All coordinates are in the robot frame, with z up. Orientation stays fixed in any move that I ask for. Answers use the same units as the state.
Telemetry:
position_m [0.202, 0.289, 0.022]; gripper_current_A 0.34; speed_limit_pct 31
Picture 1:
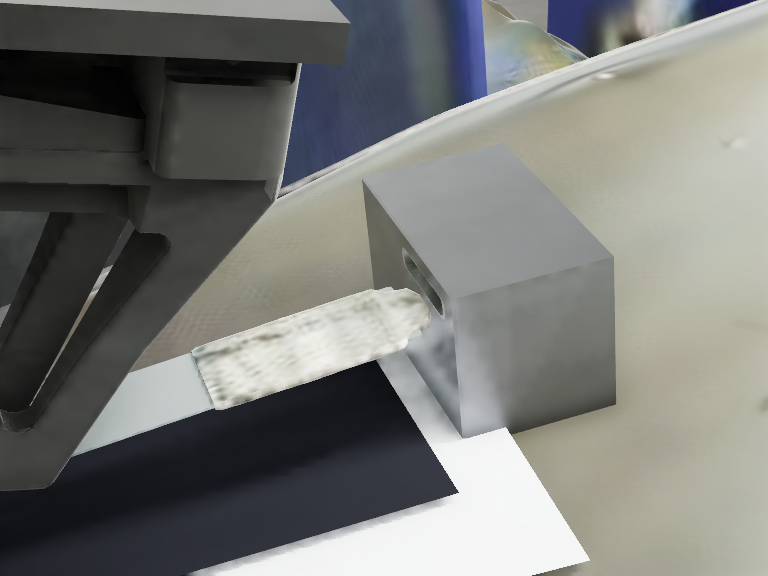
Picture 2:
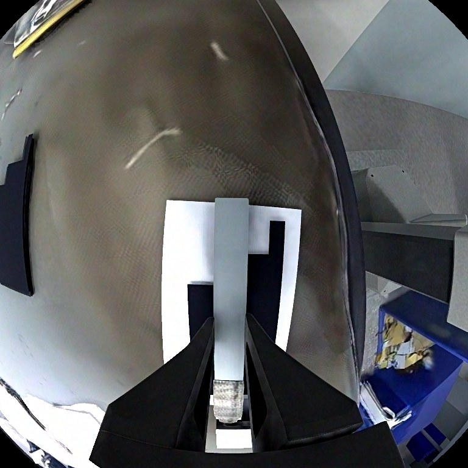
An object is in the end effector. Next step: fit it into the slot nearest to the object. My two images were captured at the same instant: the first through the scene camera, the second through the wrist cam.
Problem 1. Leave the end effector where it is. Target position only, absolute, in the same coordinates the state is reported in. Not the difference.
[0.202, 0.289, 0.022]
